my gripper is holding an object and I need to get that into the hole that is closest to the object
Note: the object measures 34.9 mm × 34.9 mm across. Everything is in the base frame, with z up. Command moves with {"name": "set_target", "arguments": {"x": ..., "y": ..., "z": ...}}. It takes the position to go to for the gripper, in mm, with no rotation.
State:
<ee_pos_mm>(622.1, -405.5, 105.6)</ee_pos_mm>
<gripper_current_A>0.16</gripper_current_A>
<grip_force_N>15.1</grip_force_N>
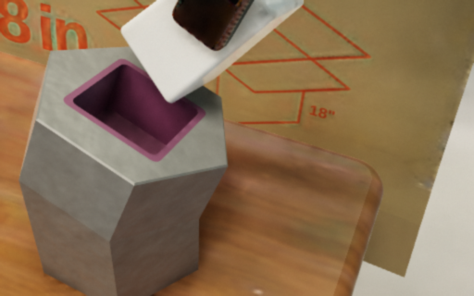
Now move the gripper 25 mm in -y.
{"name": "set_target", "arguments": {"x": 622.1, "y": -430.5, "z": 105.6}}
